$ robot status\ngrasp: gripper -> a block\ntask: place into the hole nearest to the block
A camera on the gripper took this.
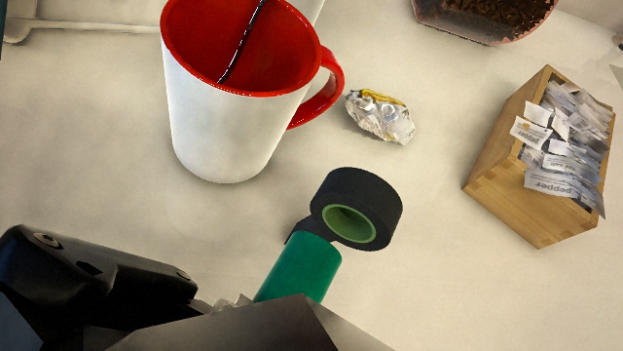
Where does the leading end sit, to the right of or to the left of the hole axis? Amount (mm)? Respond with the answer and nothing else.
left, 8.7 mm
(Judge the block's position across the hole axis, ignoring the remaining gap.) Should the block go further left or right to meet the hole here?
right
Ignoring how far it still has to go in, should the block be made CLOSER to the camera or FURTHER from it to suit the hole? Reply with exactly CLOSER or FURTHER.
FURTHER
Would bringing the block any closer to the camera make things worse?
Yes
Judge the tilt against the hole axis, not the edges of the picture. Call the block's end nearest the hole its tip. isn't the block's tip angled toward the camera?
yes
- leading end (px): (317, 247)
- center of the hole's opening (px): (348, 224)
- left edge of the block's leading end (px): (292, 233)
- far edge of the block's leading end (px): (312, 256)
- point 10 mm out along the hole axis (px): (341, 238)
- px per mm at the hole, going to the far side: 0.9
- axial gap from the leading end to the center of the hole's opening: 27.9 mm
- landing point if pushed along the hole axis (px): (339, 206)
